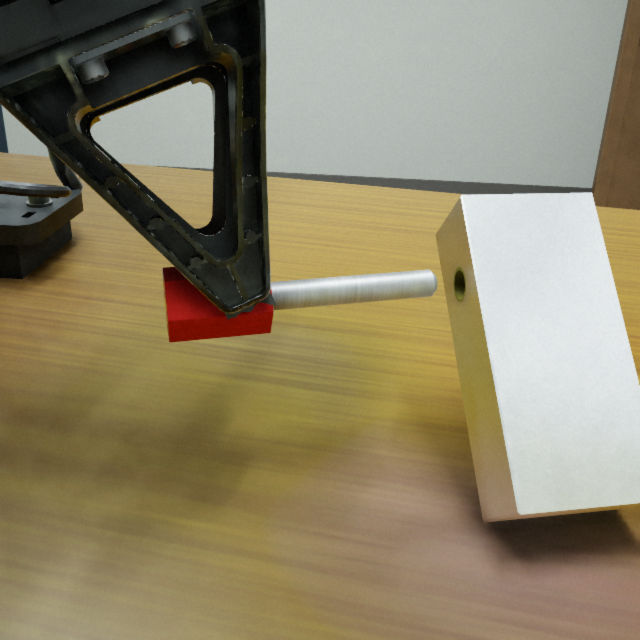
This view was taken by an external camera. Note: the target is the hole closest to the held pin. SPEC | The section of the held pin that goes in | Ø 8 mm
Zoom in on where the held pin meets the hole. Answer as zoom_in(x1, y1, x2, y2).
zoom_in(310, 190, 470, 350)
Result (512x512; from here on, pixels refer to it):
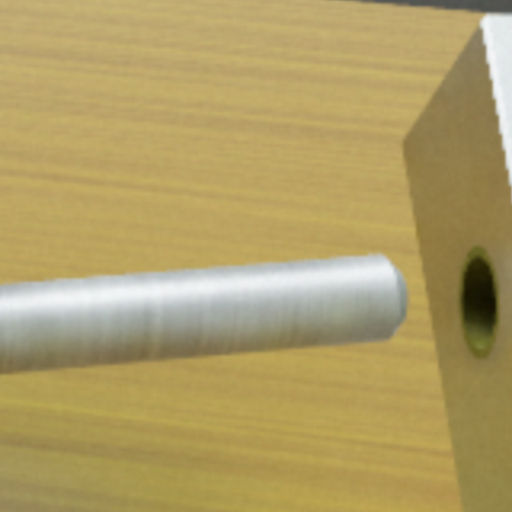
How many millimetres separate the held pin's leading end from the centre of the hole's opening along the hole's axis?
7.9 mm
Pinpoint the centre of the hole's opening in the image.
(478, 302)
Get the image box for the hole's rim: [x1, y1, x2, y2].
[462, 256, 495, 349]
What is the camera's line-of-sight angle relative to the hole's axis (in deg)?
69.3°
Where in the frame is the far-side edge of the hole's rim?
(462, 303)
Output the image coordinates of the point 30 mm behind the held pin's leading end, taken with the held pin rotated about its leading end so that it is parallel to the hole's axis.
(78, 309)
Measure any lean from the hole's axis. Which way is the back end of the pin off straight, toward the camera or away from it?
Toward the camera, by 3.2°.
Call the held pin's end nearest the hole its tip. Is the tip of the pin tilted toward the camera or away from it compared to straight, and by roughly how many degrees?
Away from the camera, 3.2°
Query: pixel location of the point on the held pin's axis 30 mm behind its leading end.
(83, 322)
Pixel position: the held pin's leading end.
(397, 296)
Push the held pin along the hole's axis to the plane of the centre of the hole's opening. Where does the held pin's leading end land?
(478, 293)
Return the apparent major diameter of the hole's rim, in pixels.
93 px
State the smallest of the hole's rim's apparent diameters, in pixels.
33 px
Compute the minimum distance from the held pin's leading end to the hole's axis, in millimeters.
0.8 mm
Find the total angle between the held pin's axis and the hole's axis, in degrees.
4.0°
